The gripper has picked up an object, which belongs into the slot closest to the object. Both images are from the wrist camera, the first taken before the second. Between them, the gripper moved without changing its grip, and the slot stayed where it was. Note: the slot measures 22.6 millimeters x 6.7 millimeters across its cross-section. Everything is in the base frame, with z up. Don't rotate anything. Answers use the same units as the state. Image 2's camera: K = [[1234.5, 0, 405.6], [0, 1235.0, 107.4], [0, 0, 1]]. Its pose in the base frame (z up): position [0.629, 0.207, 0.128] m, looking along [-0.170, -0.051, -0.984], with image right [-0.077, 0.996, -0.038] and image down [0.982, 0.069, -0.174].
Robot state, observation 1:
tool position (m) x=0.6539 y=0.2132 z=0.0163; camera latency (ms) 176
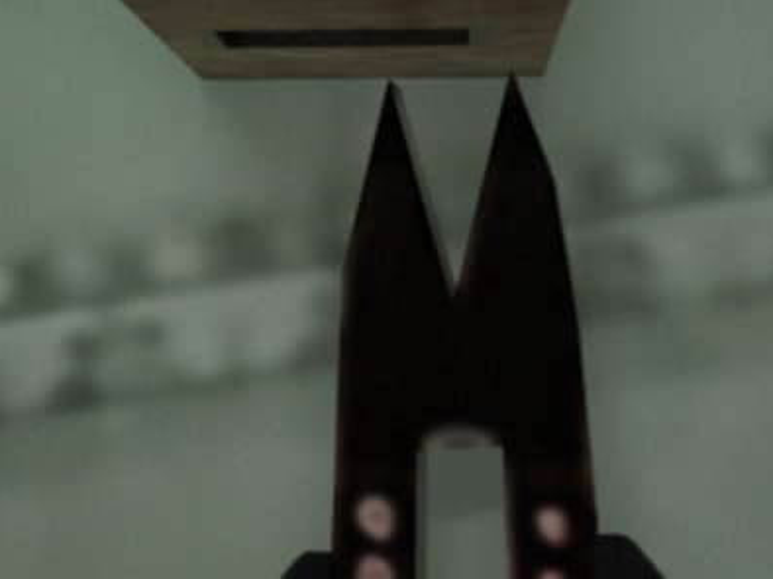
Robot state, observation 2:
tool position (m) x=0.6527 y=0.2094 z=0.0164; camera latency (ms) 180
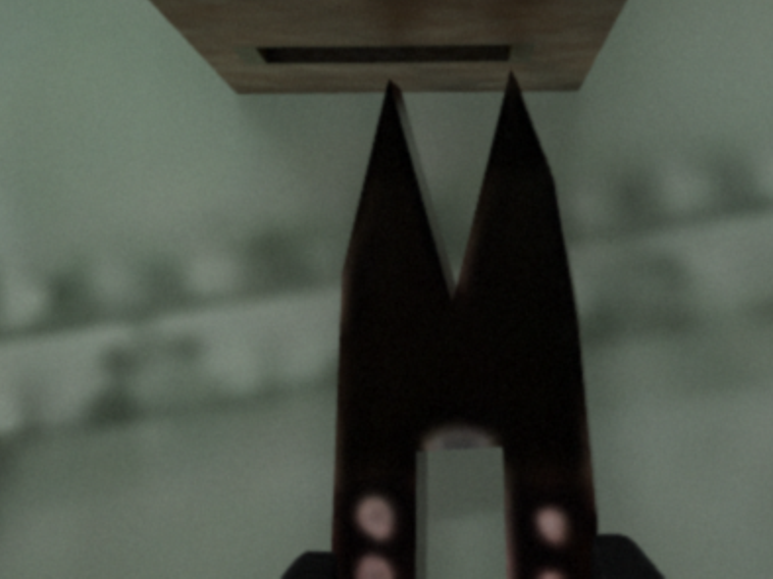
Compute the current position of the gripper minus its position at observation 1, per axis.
x=-0.0012 y=-0.0038 z=0.0001

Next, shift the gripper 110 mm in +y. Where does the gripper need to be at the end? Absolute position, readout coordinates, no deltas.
x=0.6527 y=0.3194 z=0.0164

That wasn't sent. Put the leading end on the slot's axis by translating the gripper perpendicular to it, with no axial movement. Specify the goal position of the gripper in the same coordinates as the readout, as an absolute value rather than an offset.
x=0.6532 y=0.2031 z=0.0191
